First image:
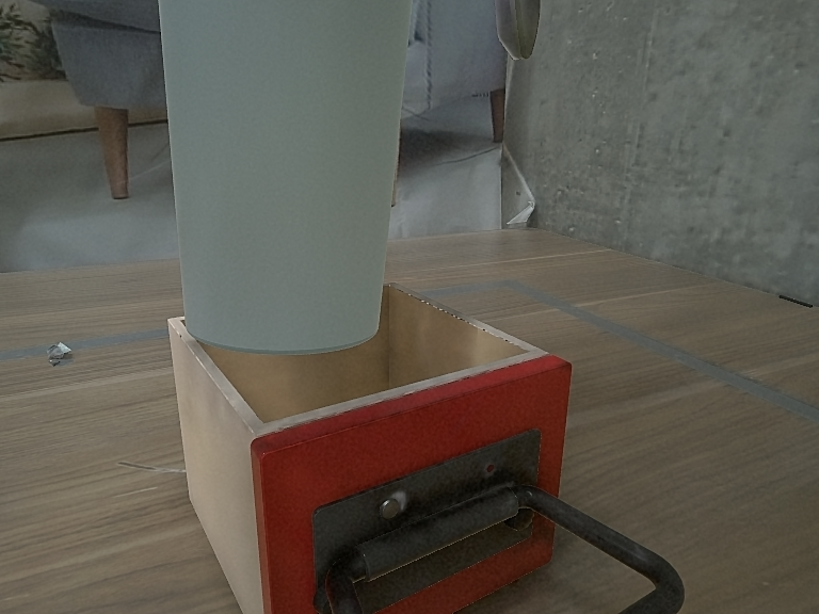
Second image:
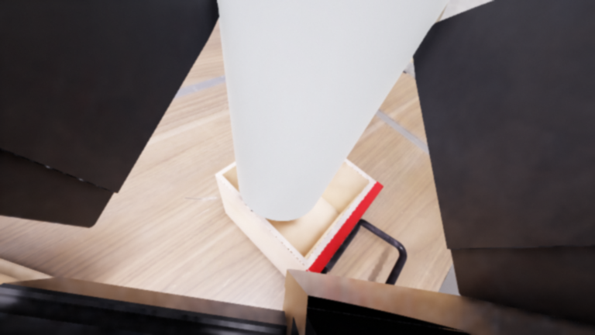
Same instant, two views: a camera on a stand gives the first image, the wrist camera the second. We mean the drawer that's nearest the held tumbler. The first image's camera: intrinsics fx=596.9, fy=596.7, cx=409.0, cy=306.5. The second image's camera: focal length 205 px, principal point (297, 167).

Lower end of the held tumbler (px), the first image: (285, 327)
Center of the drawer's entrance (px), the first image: (344, 335)
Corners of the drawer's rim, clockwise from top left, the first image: (179, 319), (389, 285), (531, 353), (263, 425)
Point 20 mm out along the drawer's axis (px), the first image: (343, 287)
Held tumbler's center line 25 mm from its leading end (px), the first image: (285, 263)
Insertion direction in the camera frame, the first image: [-0.02, 0.95, 0.32]
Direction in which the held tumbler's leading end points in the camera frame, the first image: [-0.06, 0.97, 0.23]
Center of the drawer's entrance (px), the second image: (300, 178)
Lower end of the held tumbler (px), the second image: (280, 184)
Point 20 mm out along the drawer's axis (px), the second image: (305, 166)
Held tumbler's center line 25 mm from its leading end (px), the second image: (284, 166)
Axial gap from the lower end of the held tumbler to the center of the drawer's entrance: 5.3 mm
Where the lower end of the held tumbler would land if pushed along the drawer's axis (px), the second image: (279, 187)
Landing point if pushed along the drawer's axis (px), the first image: (285, 340)
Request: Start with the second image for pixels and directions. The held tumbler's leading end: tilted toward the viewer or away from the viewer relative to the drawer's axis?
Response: Toward
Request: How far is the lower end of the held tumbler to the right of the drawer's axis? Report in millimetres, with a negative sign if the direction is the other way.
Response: -16.5
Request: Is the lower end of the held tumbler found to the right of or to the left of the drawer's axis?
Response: Left
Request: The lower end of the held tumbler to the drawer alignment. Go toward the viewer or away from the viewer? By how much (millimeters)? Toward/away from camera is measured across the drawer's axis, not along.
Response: 16.0 mm away
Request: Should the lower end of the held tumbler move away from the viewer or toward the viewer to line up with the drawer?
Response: Away
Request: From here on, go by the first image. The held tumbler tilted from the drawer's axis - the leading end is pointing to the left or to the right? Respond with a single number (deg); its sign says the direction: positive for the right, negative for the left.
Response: -3.4
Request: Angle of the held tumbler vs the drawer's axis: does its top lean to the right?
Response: Yes
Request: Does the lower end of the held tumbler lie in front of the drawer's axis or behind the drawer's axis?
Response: In front
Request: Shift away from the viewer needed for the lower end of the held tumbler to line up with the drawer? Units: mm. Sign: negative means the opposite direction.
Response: 2.2
